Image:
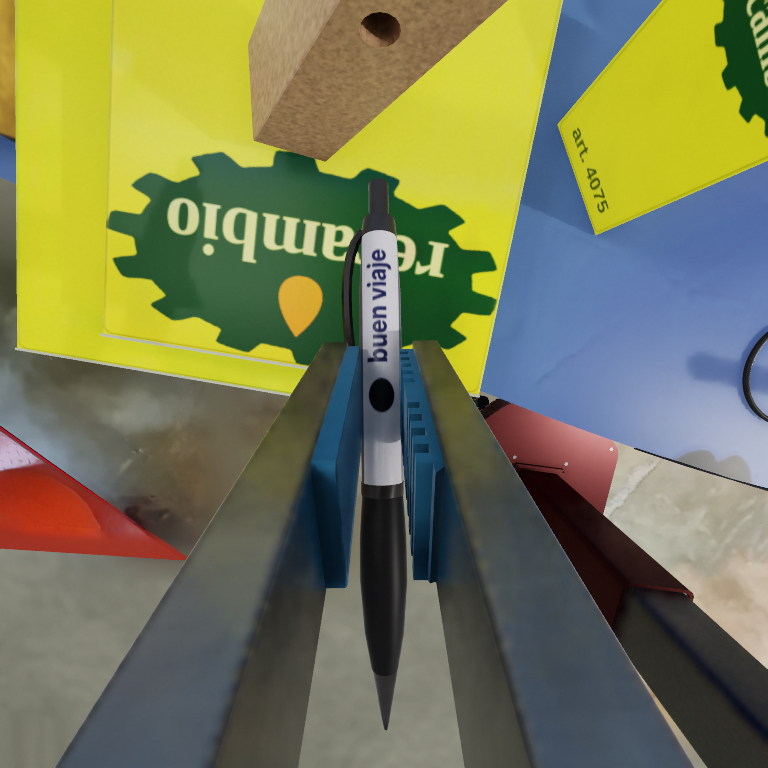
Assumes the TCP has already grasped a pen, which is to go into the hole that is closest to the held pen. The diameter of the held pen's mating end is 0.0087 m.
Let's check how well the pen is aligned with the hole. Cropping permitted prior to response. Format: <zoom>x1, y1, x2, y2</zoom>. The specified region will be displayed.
<zoom>200, 0, 570, 370</zoom>
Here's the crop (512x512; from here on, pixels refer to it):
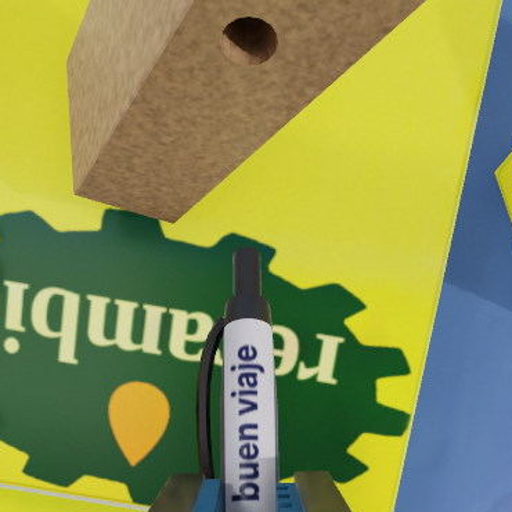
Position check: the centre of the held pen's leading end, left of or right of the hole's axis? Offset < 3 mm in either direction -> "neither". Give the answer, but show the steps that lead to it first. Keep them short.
Leading end at (246, 255), hole at (249, 42)
Gap along the axis ≈ 28.8 mm
Pushed straight in, it lands at (246, 83)
Its miss has a component of 2.6 px left
Scale that way ≈ 5.81 px/mm
Offset = 2.6 / 5.81 = 0.4 mm
Answer: neither
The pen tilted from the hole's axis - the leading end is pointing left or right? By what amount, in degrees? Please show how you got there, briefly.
Leading end at (246, 255)
30 mm back along its center line: (248, 408)
If it were straight, that would be at (247, 416)
The difference has a component of 1.9 px right
At about 5.15 px/mm, that's 1.9 / 5.15 = 0.4 mm
Its back end leans asin(0.4 / 30) = 1° that way, so its leading end points left
Answer: left, 1°
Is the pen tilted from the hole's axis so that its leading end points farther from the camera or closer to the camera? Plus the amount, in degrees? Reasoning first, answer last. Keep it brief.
If it were straight, the pen would be seen about 70° from end-on
It's seen about 56° from end-on
Its back end leans 70 - 56 = 14° closer to the camera, so its leading end points farther from the camera
Answer: farther, 14°
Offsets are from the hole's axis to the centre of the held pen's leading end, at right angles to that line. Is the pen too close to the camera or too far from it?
Too far
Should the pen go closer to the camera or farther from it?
Closer
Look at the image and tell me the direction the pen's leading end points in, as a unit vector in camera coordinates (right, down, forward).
[-0.01, -1.00, 0.08]
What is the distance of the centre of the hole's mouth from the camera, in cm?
11.2 cm
